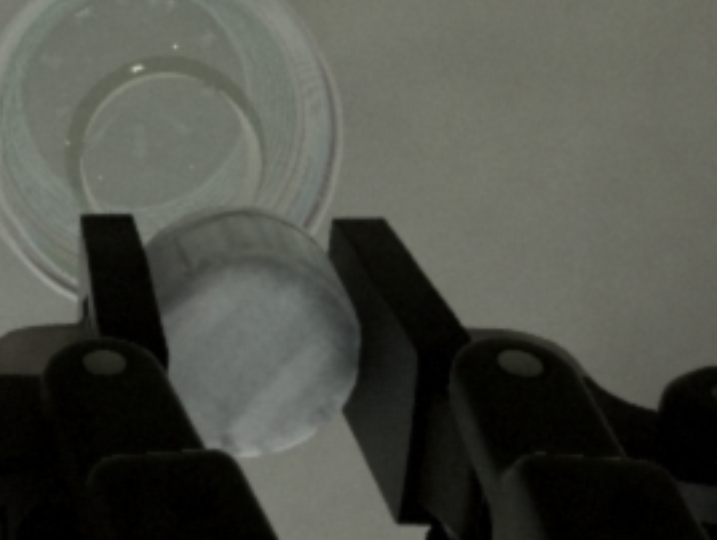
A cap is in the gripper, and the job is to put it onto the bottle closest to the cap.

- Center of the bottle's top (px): (165, 156)
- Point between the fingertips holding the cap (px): (224, 280)
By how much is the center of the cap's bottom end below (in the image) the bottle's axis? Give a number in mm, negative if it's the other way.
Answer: +17.2
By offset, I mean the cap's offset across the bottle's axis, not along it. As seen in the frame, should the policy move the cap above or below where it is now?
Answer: Above
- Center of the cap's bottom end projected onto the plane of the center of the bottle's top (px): (214, 272)
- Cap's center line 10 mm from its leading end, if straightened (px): (237, 322)
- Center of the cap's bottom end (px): (229, 305)
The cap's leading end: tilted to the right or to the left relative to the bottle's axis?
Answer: Left
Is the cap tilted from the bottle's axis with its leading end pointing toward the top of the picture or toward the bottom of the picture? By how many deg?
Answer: 15° up
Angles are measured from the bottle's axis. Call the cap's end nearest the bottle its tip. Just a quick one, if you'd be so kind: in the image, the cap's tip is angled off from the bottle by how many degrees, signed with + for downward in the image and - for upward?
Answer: -15°
